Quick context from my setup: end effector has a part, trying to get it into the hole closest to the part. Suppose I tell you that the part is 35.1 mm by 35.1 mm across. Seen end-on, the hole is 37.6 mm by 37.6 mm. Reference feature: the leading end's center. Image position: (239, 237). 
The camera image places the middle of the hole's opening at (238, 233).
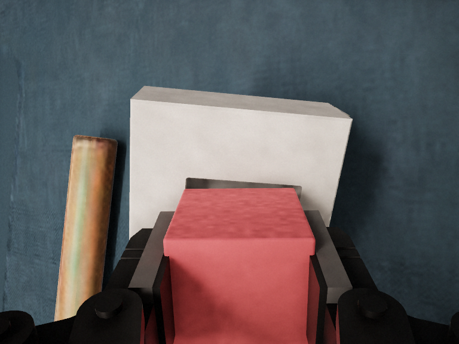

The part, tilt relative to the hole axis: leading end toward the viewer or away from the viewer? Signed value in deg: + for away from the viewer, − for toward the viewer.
+5
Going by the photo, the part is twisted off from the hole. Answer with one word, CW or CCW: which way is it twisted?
CCW
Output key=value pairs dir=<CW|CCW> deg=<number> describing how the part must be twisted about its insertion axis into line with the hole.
dir=CW deg=7
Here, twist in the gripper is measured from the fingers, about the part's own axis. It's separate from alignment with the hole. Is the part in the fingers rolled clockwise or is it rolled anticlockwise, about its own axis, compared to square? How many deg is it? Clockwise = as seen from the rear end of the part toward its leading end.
0°
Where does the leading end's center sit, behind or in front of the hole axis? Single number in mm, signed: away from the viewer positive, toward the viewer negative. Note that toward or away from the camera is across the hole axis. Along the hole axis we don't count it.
+0.3
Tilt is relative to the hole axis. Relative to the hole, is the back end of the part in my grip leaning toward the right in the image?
No
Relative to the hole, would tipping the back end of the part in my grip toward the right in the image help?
Yes
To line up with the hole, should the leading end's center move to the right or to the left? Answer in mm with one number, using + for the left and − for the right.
+0.1
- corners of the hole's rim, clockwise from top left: (185, 177), (302, 185), (284, 282), (179, 276)
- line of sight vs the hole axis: 31°
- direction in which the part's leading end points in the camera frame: [0.02, -0.30, 0.96]
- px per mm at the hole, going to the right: 3.0
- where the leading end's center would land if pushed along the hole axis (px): (238, 233)
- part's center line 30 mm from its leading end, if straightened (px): (248, 298)
